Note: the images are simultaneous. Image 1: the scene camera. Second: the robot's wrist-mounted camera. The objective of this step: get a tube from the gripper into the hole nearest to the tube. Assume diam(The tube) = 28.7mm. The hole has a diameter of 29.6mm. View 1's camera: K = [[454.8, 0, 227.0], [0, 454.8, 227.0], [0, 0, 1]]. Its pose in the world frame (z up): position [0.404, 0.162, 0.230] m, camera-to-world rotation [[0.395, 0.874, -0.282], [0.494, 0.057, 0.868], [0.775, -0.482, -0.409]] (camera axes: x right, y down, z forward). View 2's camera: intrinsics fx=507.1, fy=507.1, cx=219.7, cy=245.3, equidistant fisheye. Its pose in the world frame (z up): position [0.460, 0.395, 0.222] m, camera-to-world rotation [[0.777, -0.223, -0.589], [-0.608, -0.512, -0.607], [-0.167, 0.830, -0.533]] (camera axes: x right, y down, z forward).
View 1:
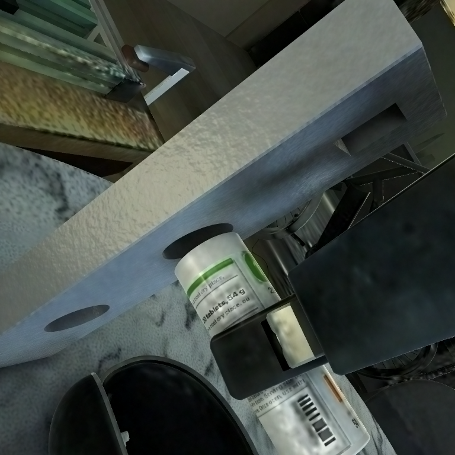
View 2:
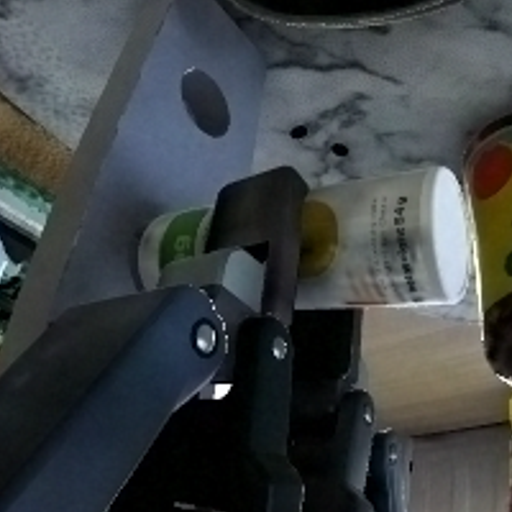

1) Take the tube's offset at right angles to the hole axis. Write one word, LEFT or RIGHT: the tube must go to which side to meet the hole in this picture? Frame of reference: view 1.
LEFT

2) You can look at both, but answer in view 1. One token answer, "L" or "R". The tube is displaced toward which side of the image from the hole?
R

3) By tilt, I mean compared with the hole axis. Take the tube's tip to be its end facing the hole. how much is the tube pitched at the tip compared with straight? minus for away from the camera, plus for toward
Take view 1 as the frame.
-5°

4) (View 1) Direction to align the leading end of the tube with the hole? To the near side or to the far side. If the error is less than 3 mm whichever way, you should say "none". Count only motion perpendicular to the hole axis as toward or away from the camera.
none

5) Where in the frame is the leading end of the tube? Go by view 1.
(207, 254)

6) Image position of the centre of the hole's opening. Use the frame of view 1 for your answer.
(198, 241)

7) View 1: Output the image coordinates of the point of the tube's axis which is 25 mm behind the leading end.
(241, 310)

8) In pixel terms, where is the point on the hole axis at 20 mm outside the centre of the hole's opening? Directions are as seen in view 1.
(218, 289)

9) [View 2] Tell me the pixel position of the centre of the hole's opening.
(164, 265)

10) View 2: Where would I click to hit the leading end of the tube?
(175, 261)

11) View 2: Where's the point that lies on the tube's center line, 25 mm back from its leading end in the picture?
(239, 255)

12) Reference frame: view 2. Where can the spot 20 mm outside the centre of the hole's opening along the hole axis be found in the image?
(215, 251)

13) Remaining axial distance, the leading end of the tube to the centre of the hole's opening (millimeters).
6 mm

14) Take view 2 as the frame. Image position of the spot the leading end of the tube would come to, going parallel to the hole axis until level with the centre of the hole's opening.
(161, 265)

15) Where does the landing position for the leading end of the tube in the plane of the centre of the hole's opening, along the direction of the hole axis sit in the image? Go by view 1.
(201, 241)
